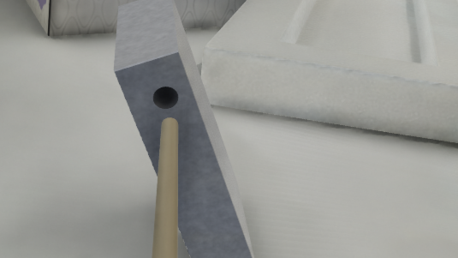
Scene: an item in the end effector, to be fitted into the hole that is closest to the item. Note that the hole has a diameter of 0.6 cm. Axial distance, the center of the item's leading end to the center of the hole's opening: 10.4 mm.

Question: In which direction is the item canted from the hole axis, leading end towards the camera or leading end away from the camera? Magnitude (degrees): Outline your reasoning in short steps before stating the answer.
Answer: If it were straight, the item would be seen about 28° from end-on
It's seen about 35° from end-on
Its rear end leans 35 - 28 = 7° away from the camera, so its leading end points towards the camera
So: towards, 7 deg

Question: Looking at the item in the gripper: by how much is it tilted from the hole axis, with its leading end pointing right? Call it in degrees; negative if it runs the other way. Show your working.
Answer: Leading end at (169, 123)
30 mm back along its center line: (166, 213)
If it were straight, that would be at (175, 198)
The difference has a component of 10.7 px left
At about 5.33 px/mm, that's 10.7 / 5.33 = 2.0 mm
Its rear end leans asin(2.0 / 30) = 4° that way, so its leading end points right
So: 4

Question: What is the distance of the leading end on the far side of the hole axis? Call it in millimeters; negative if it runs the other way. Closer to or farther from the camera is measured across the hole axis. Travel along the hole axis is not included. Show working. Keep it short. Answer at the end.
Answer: Leading end at (169, 123), hole at (165, 97)
Gap along the axis ≈ 10.4 mm
Pushed straight in, it lands at (168, 103)
Its miss has a component of 5.8 px away from the camera
Scale that way ≈ 3.7 px/mm
Offset = 5.8 / 3.7 = 1.6 mm
So: 1.6
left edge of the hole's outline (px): (152, 98)
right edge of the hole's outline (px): (178, 96)
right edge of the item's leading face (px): (178, 123)
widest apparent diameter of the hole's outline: 25 px
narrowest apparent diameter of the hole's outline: 22 px
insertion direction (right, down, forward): [-0.24, -0.40, 0.88]
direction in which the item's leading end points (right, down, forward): [-0.17, -0.51, 0.85]
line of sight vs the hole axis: 26 deg
